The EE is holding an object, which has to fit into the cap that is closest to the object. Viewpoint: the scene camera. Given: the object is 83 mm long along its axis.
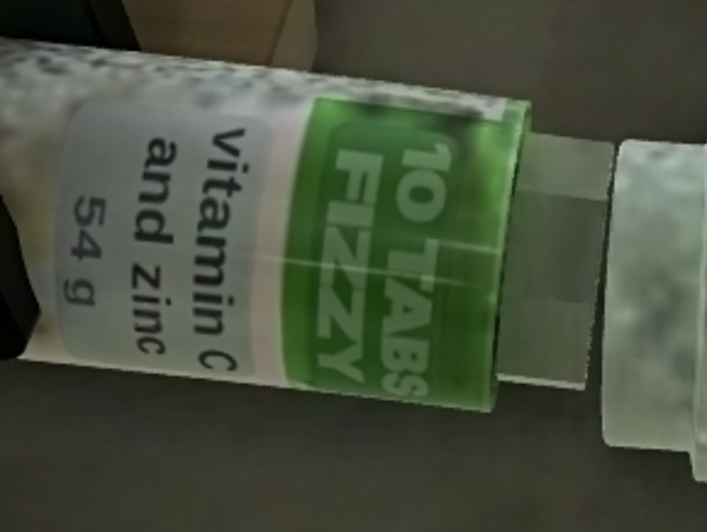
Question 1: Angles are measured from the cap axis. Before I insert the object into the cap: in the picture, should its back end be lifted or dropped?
Dropped
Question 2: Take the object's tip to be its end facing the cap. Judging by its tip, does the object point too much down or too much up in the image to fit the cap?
down
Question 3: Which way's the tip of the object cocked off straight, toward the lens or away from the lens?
Away
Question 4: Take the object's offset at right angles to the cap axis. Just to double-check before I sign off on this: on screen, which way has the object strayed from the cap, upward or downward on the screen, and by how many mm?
Upward, 2.2 mm
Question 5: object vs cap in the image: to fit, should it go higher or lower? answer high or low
low
